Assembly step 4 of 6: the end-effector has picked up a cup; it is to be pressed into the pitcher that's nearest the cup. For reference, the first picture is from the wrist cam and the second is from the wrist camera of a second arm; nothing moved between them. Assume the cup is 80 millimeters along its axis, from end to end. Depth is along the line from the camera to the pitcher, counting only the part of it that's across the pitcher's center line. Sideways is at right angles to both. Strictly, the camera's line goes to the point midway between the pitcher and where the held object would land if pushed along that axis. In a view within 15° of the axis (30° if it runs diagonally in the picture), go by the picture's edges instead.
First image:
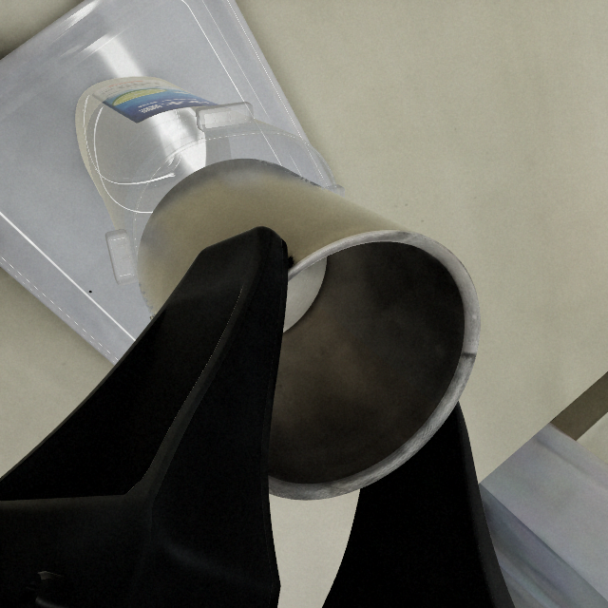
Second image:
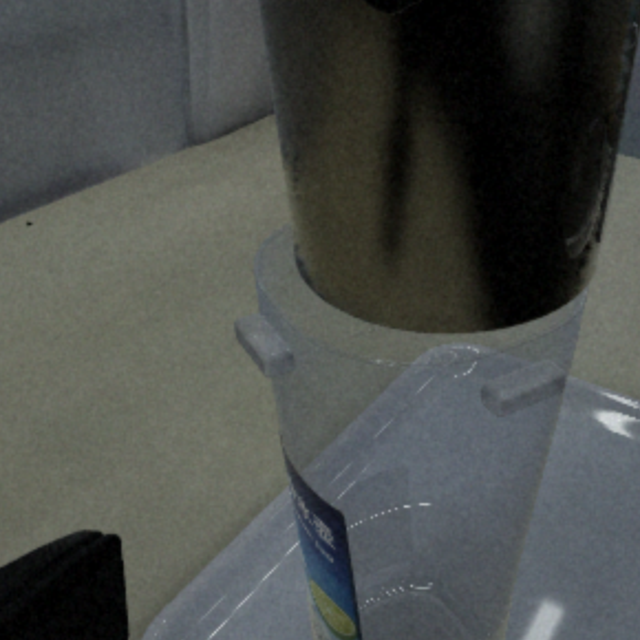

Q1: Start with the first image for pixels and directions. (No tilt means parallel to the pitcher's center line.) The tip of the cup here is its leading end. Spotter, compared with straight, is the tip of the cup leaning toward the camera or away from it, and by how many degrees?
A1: Away from the camera, 4°
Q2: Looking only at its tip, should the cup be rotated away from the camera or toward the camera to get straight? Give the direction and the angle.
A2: Toward the camera, 4°
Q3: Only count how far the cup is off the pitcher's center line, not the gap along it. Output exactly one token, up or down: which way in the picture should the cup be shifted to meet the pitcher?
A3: up
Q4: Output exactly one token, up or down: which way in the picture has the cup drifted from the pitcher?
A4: down
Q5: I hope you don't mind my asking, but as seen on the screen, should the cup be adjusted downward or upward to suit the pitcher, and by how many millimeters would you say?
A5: Upward, 7 mm
